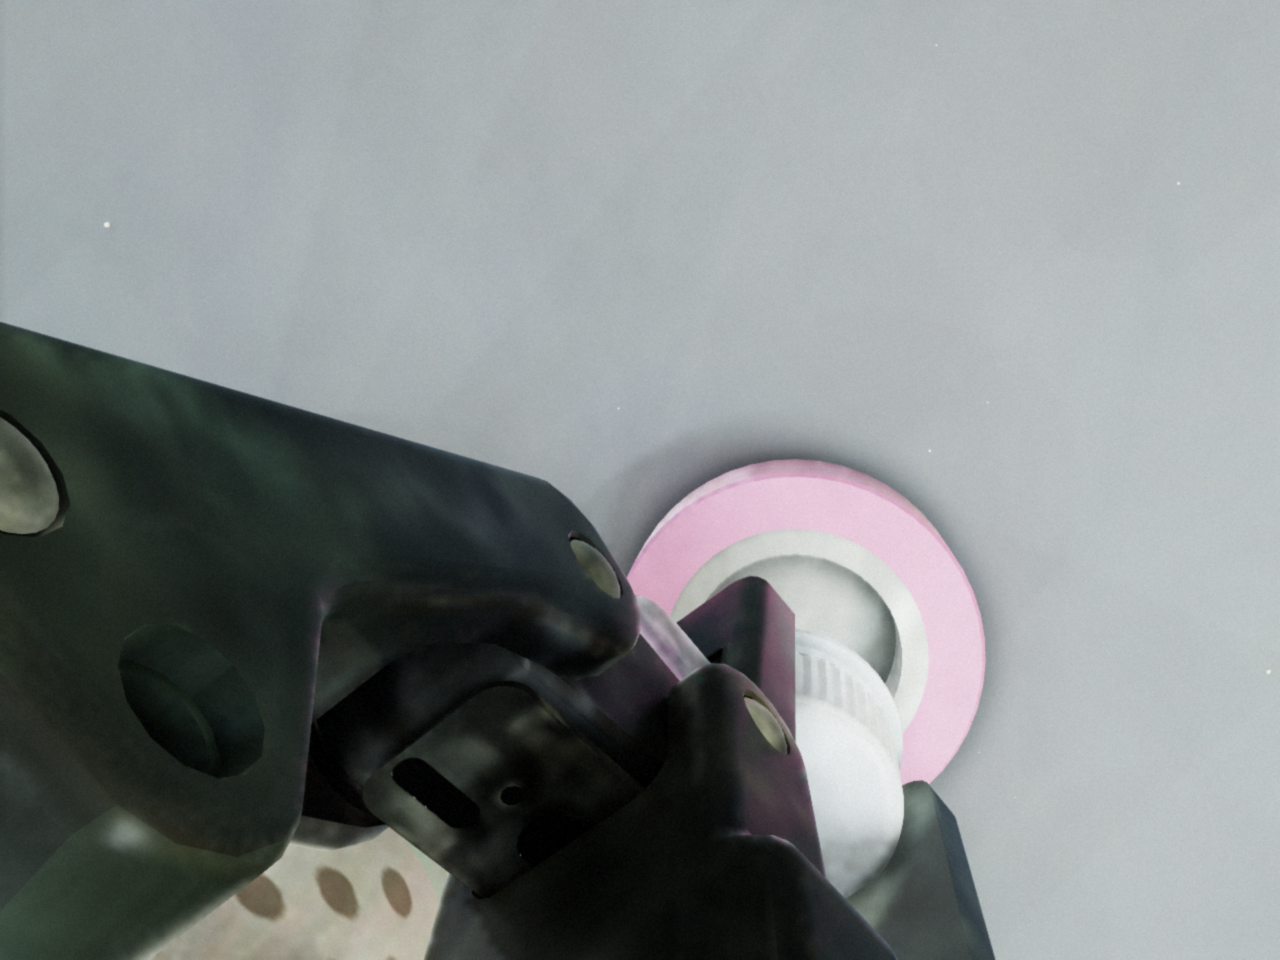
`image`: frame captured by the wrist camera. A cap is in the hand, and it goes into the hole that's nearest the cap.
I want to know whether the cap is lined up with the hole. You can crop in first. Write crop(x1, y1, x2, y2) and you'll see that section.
crop(570, 420, 1080, 930)
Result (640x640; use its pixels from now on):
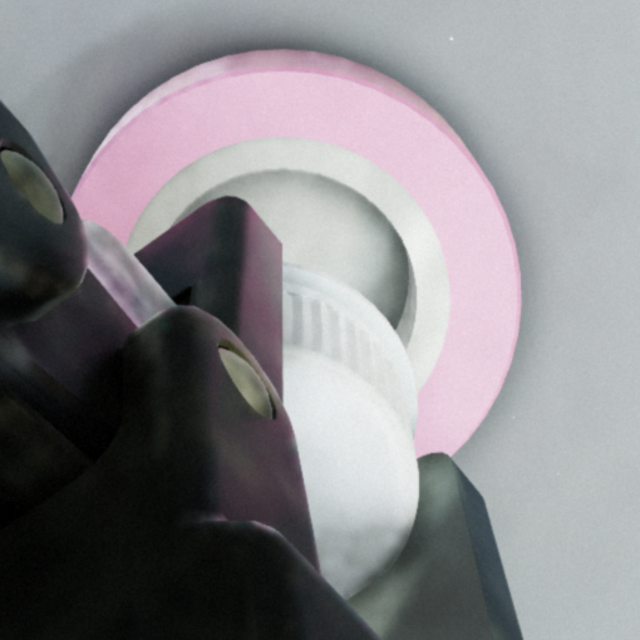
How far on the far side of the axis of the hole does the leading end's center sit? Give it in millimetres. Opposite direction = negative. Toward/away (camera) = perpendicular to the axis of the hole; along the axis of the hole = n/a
0.2
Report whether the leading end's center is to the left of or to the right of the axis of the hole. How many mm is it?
Left, 2.2 mm
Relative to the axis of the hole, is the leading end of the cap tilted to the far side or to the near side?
Near side
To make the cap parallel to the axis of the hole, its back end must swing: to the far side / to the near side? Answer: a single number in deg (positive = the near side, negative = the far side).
7
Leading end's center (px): [261, 399]
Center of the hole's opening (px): [282, 299]
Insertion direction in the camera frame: [0.11, -0.14, 0.98]
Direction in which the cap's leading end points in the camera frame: [0.11, -0.26, 0.96]
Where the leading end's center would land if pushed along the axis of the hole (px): [262, 300]
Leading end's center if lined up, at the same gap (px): [285, 397]
